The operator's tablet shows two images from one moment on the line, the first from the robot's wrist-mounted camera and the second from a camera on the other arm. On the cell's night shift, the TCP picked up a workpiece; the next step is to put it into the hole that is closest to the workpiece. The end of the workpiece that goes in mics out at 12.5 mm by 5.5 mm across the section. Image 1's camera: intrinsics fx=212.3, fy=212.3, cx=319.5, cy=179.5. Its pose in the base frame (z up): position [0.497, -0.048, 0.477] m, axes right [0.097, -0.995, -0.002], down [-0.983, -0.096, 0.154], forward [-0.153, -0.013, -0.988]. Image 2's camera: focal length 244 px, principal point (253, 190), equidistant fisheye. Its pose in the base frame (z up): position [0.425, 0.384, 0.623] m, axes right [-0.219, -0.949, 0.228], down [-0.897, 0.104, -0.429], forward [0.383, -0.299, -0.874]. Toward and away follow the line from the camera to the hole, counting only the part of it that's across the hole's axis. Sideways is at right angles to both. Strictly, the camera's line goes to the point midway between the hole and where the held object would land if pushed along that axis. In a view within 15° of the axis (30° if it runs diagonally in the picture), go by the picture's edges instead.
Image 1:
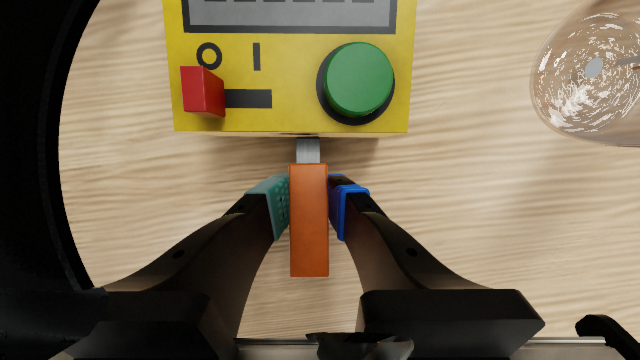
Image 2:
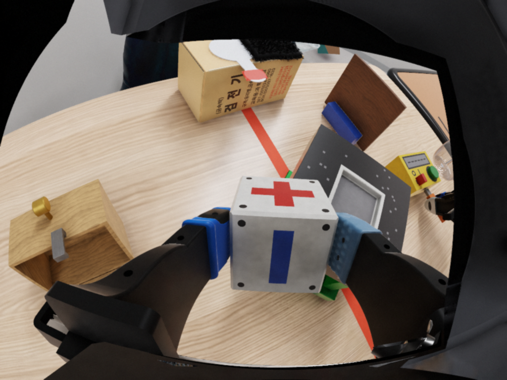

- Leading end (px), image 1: (308, 137)
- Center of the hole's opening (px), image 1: (294, 134)
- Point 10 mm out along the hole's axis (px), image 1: (294, 153)
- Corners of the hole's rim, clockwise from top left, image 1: (278, 133), (308, 133), (309, 134), (281, 134)
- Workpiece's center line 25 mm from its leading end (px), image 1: (308, 184)
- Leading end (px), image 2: (425, 189)
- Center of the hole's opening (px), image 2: (424, 188)
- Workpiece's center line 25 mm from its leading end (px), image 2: (432, 200)
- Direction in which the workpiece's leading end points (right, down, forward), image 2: [-0.36, -0.79, 0.49]
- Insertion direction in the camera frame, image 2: [-0.30, -0.88, 0.36]
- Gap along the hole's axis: 0.0014 m
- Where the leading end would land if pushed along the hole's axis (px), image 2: (425, 188)
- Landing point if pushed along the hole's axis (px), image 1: (308, 134)

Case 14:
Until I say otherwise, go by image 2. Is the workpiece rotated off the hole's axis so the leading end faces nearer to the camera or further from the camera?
Further

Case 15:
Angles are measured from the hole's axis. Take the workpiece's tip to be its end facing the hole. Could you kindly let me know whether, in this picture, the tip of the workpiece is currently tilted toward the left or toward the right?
The tip is tilted toward the left.

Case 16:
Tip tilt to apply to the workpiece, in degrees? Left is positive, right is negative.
-9°

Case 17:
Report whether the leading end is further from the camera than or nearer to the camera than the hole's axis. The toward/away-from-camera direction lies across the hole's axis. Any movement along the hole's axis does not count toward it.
Further
